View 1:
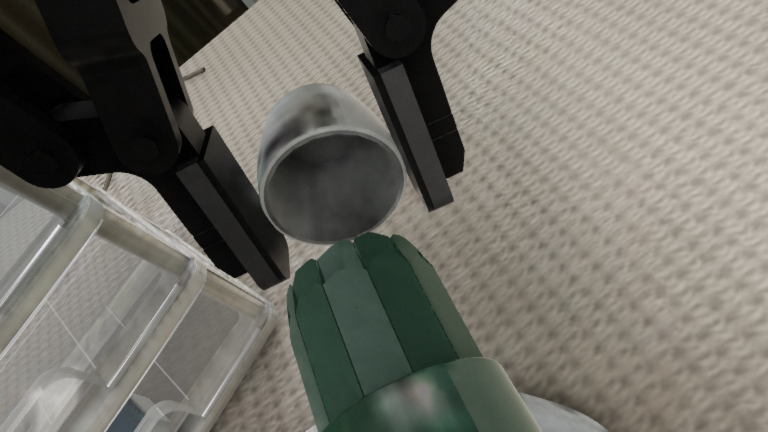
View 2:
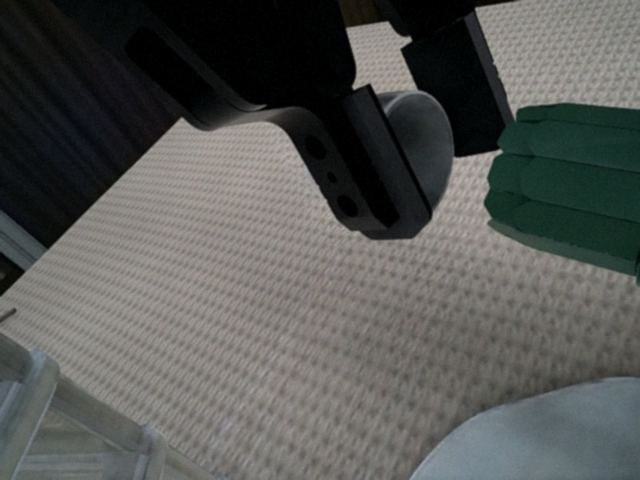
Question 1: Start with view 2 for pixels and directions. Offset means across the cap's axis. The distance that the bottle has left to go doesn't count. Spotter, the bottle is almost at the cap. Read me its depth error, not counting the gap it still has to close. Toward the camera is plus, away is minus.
+1.6 mm
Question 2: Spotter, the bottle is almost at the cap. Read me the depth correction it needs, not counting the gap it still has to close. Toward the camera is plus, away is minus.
-1.6 mm
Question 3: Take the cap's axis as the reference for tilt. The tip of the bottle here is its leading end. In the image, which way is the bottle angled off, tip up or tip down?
Tip up
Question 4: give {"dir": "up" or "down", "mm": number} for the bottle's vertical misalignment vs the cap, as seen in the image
{"dir": "down", "mm": 1.1}
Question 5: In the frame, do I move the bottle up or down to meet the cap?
up
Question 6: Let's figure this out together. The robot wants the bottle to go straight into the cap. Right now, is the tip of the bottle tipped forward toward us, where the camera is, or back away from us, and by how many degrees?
Forward toward us, 9 degrees.
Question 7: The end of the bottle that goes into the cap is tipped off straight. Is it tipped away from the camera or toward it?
toward
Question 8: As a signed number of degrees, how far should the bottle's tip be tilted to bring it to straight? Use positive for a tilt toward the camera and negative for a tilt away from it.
-9°
